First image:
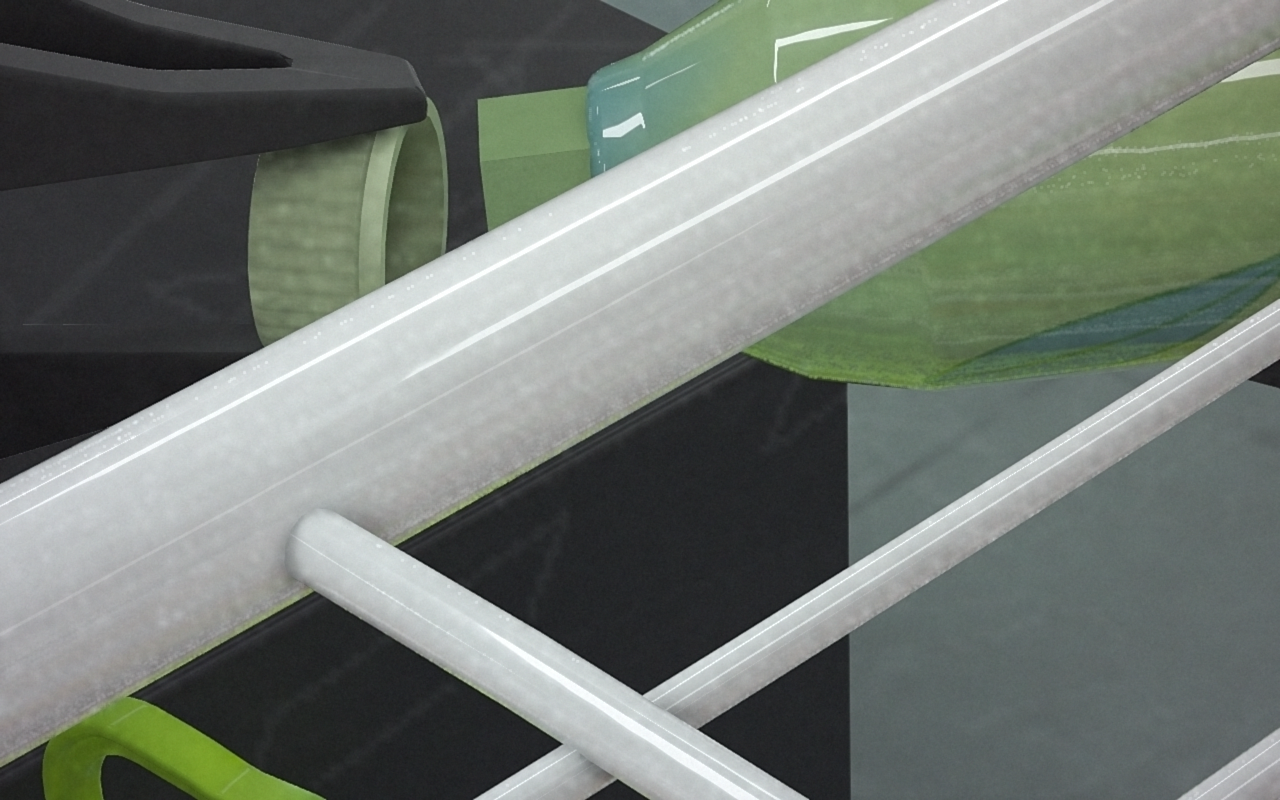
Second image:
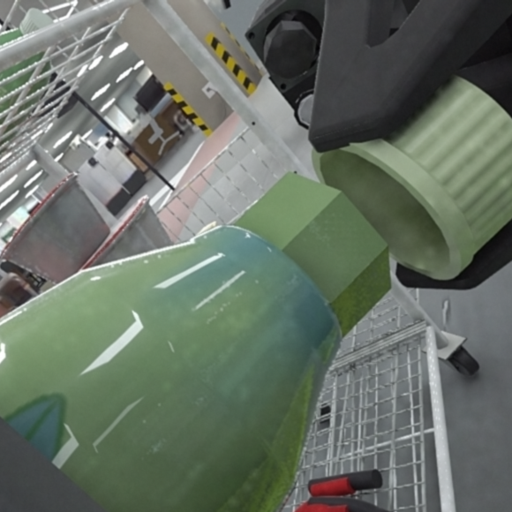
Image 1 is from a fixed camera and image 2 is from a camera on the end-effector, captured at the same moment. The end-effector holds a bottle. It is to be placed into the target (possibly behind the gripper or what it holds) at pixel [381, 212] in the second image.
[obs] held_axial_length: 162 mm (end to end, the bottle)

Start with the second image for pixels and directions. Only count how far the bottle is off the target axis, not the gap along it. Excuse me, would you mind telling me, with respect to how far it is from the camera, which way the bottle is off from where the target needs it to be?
Too near the camera
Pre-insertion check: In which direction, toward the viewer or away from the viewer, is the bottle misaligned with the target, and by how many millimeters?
Toward the viewer, 2.0 mm
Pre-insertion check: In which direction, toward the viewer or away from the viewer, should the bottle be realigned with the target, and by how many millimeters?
Away from the viewer, 2.0 mm
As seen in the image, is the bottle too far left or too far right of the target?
Too far left
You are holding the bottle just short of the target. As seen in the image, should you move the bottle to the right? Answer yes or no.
Yes
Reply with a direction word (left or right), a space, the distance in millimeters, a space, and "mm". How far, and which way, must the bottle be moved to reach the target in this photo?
right 3.5 mm
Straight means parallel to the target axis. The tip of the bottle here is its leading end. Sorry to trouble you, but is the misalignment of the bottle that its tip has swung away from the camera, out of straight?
Yes
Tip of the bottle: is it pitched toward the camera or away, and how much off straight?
Away, 13.2°
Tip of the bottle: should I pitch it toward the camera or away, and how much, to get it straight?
Toward, 13.2°
